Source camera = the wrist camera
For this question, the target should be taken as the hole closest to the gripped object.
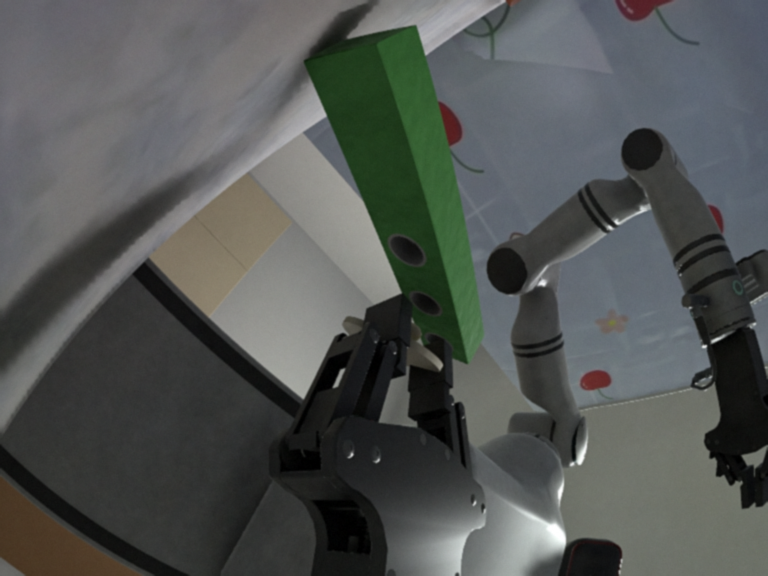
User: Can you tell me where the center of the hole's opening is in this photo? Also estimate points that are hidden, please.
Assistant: [425, 303]
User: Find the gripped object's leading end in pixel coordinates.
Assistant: [411, 323]
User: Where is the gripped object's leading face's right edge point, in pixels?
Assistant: [422, 329]
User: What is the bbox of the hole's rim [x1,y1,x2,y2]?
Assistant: [411, 292, 439, 314]
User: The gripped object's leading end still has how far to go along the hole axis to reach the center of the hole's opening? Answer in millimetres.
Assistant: 12.1 mm
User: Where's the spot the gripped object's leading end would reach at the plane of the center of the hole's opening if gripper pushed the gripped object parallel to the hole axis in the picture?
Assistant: [425, 303]
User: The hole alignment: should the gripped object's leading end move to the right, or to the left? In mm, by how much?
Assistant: 0.1 mm right
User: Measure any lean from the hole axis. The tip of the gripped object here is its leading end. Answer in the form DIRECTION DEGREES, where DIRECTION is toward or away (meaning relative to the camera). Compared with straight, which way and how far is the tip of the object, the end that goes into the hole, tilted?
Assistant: toward 4.2
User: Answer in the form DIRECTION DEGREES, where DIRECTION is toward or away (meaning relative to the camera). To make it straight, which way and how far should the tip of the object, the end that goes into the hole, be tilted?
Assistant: away 4.2
